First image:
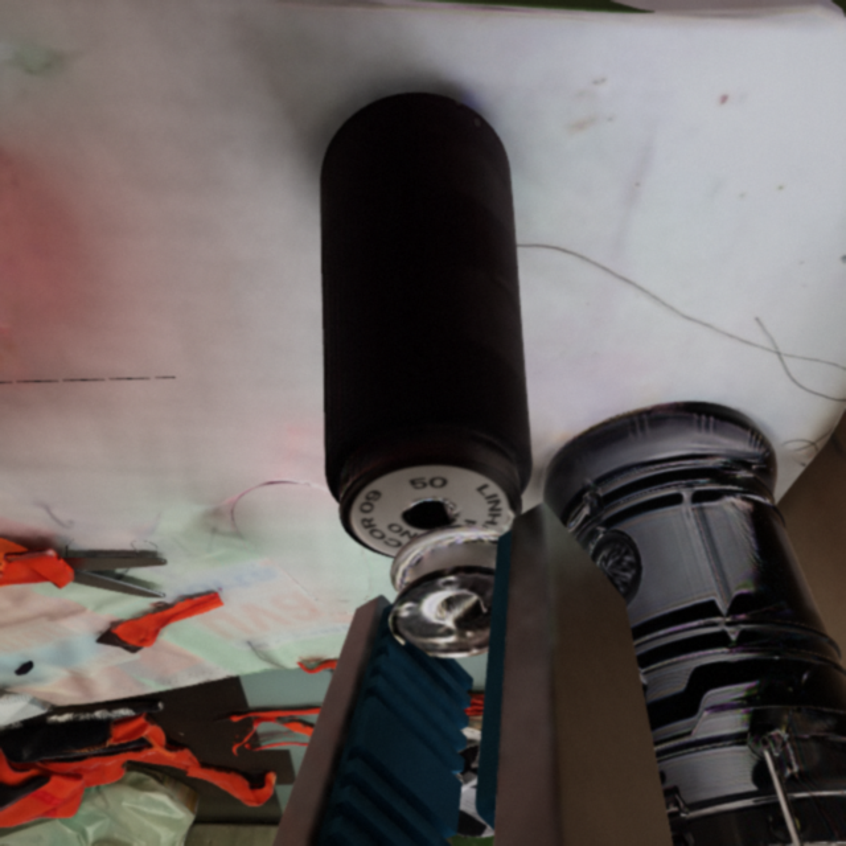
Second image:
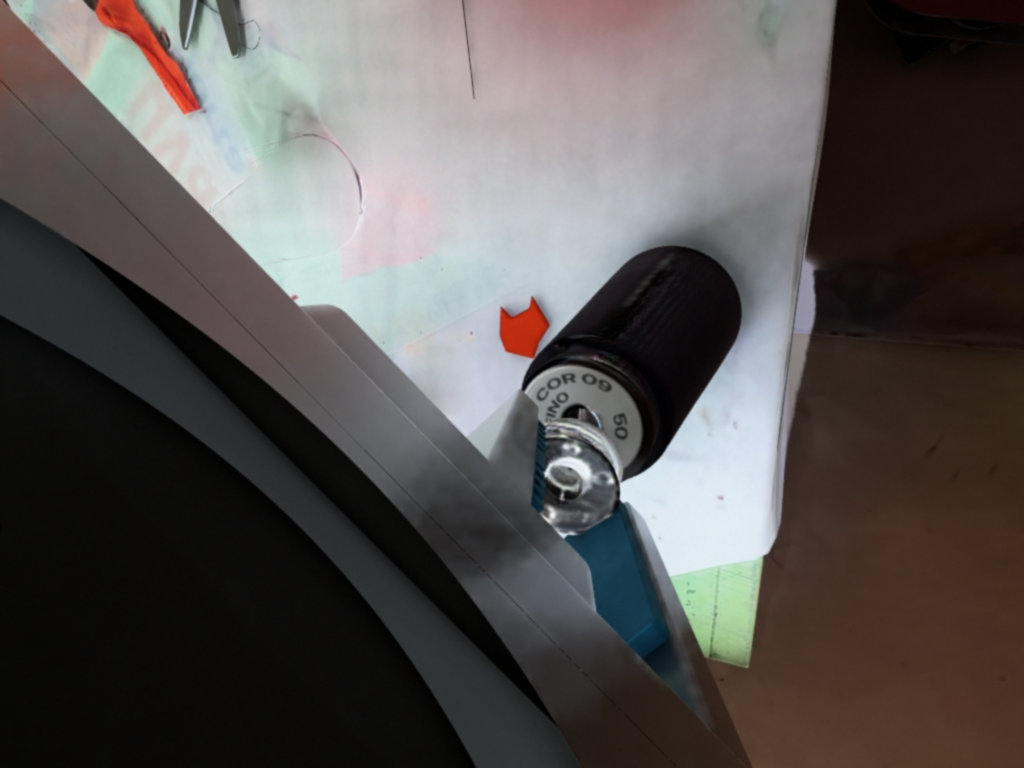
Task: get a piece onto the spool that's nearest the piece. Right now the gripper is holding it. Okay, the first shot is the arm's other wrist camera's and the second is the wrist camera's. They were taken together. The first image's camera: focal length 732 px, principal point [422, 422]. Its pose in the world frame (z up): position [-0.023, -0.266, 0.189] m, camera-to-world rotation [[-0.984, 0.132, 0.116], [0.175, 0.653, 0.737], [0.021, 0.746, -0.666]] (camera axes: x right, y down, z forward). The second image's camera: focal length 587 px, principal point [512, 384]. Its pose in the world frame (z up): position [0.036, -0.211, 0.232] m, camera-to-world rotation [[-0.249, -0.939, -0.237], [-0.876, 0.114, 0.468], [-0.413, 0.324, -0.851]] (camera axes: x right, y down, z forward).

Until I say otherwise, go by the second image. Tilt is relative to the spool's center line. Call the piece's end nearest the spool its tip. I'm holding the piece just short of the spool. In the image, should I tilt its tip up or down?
Down
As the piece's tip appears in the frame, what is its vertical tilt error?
Tip tilted up
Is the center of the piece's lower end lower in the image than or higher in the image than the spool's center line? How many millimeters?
lower, 3 mm
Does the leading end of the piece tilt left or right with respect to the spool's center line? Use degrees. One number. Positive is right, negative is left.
-8
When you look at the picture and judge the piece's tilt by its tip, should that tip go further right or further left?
The tip should go further right.
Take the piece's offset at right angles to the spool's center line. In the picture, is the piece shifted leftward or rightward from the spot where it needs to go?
It's shifted rightward.
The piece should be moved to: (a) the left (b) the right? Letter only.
a
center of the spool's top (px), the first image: [430, 514]
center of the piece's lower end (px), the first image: [455, 567]
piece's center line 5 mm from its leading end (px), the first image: [458, 592]
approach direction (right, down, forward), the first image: [-0.02, -0.75, 0.67]
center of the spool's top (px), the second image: [581, 425]
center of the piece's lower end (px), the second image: [572, 462]
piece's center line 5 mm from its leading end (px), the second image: [567, 475]
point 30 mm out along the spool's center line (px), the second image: [530, 488]
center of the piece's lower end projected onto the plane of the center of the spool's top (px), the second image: [588, 440]
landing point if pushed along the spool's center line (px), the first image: [451, 508]
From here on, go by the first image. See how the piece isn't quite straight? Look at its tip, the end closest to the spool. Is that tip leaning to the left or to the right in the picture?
Left
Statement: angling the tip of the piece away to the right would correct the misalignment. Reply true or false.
true
